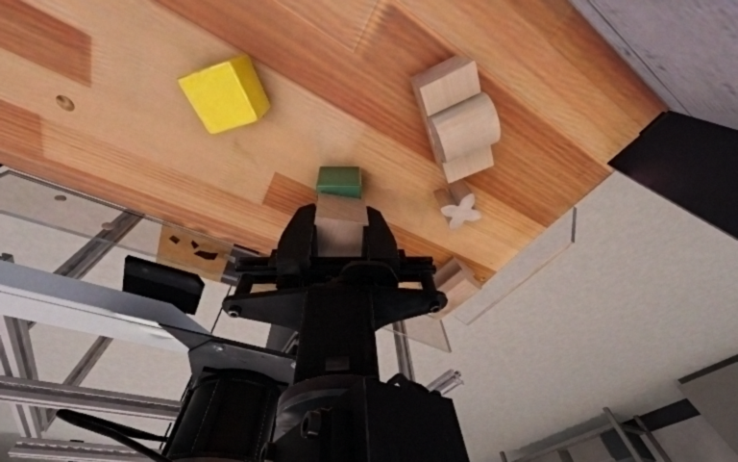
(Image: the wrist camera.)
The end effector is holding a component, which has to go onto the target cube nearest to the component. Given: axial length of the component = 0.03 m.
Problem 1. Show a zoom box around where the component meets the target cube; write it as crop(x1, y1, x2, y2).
crop(280, 180, 380, 280)
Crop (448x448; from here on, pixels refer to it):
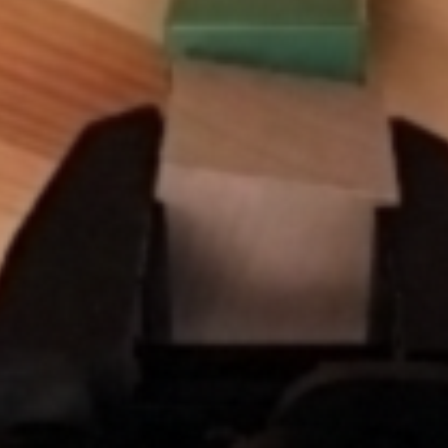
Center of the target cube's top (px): (267, 110)
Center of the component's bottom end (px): (266, 156)
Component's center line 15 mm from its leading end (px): (265, 213)
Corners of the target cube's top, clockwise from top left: (160, 20), (367, 21), (363, 191), (175, 192)
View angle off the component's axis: 32 degrees
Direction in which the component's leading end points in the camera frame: [-0.08, -0.57, 0.82]
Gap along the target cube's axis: 3 mm
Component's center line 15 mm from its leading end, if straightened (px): (263, 216)
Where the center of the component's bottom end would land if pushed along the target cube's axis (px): (267, 145)
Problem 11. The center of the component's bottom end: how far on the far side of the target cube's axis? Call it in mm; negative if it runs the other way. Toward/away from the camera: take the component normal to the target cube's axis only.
6
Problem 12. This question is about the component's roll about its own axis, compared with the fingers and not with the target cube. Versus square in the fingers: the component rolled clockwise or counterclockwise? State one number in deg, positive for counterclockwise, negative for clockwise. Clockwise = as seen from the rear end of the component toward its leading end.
-8
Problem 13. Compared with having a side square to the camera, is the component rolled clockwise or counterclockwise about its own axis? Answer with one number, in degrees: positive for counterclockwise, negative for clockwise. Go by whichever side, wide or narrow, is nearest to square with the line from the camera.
-8
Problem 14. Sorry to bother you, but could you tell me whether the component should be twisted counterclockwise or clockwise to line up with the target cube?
Counterclockwise
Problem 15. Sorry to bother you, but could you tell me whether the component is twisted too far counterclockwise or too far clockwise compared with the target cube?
Clockwise
